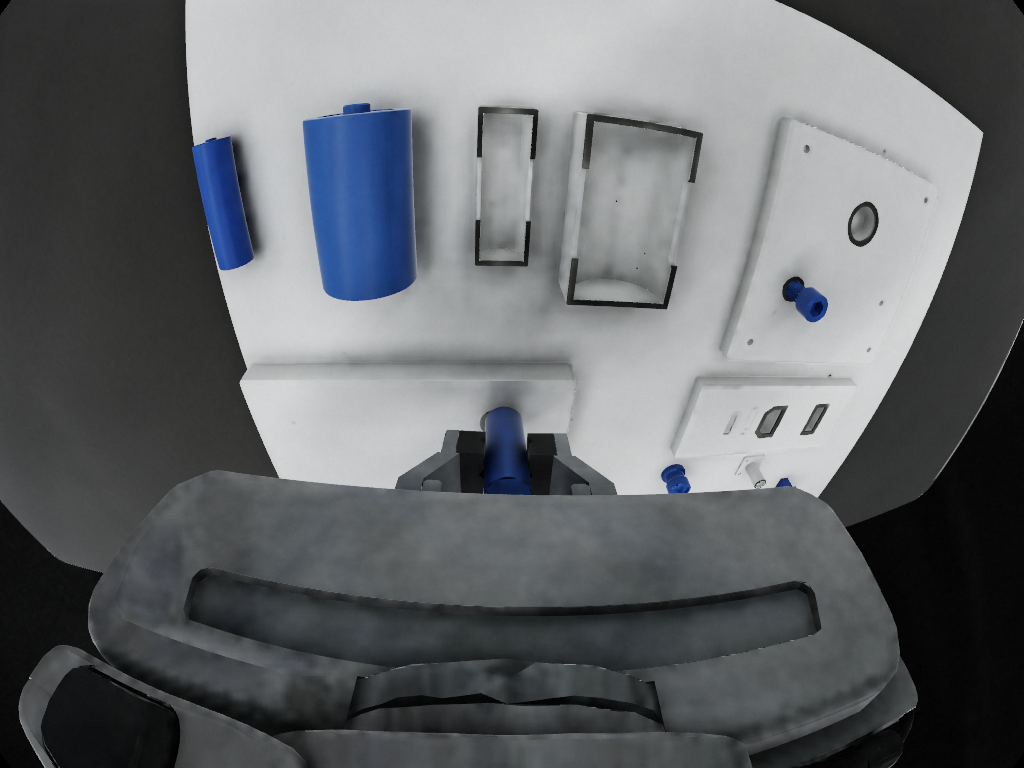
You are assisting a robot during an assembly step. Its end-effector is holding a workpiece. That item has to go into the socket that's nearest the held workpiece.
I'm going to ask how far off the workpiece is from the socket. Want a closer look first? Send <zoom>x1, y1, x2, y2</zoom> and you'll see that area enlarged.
<zoom>420, 380, 640, 600</zoom>
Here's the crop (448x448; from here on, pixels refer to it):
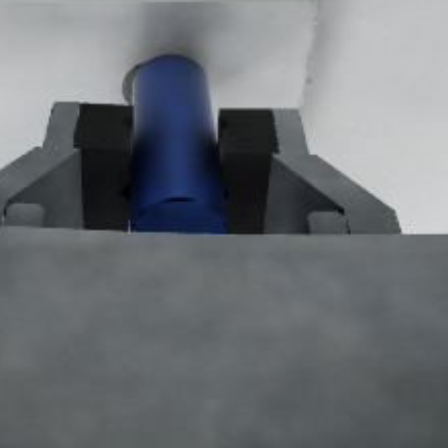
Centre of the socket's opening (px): [161, 88]
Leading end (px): [170, 86]
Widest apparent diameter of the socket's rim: 77 px
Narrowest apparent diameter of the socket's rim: 56 px
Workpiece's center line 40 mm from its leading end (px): [176, 202]
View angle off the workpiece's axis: 30°
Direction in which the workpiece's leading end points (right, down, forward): [-0.04, -0.42, 0.91]
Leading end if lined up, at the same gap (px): [161, 101]
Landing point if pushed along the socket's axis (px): [169, 74]
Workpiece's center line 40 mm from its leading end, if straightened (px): [181, 238]
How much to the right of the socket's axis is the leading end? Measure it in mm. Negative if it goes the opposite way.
2.1
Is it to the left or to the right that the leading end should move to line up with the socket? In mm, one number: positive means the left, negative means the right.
2.1
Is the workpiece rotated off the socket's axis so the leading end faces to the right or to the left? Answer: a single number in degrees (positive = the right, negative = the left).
1
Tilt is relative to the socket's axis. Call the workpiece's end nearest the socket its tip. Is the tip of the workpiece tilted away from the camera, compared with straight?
Yes
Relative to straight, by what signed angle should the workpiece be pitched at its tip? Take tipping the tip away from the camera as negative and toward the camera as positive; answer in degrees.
+13°
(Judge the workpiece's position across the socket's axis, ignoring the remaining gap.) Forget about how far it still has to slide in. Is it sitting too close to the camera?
Yes
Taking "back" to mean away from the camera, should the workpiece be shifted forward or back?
back
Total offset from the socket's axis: 4.5 mm
